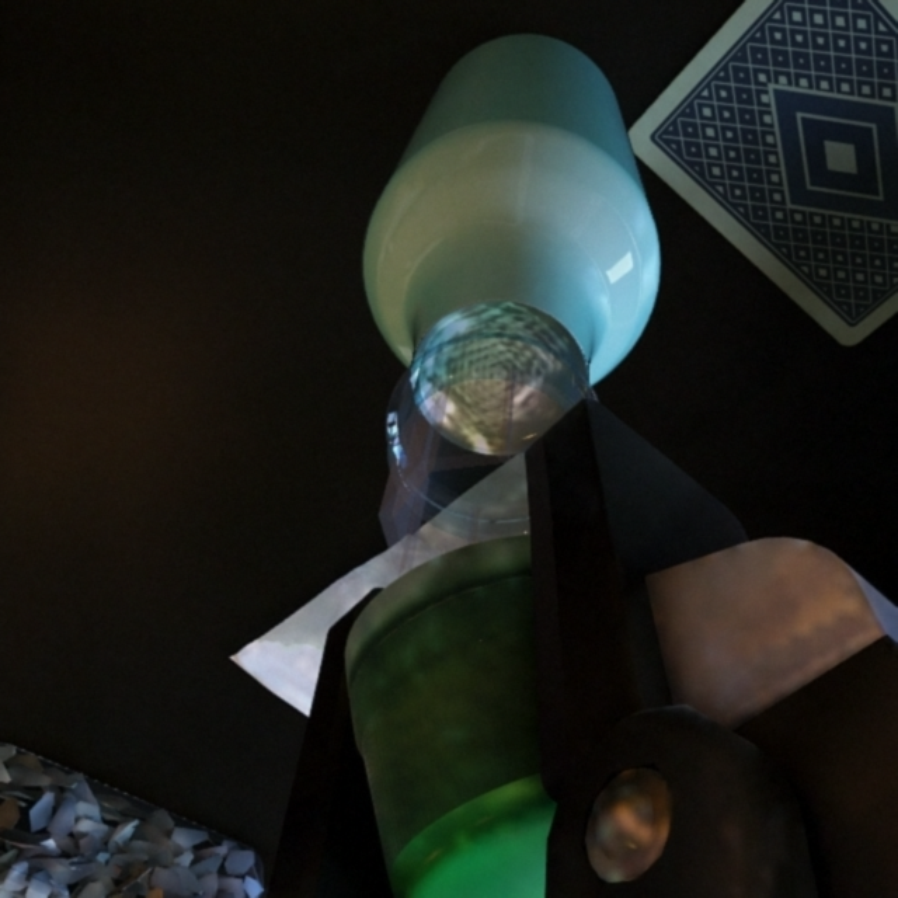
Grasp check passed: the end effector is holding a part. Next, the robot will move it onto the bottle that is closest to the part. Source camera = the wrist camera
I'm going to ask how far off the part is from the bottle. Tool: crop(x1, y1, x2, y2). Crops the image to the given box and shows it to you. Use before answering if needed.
crop(160, 320, 710, 870)
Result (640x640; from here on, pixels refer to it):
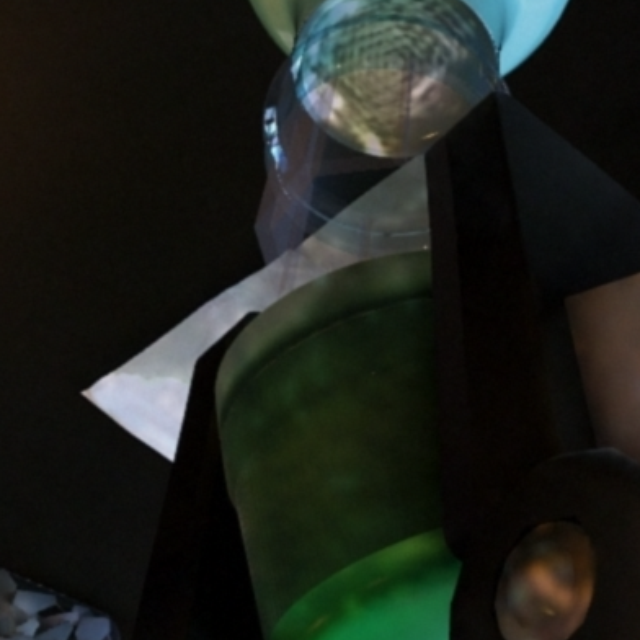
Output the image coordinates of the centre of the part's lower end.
[384, 360]
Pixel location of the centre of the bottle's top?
[376, 252]
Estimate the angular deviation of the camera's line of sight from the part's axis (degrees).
58 degrees
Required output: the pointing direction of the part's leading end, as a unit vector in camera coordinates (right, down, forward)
[-0.23, -0.68, 0.69]
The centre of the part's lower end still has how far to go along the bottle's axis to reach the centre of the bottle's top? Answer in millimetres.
11.5 mm
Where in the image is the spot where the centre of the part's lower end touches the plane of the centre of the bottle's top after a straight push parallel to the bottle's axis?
[391, 263]
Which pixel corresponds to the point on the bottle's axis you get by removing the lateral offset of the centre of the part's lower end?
[366, 349]
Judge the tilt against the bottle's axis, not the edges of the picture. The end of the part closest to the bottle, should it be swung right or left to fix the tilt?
It should be swung right.
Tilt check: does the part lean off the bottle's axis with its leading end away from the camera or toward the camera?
Toward
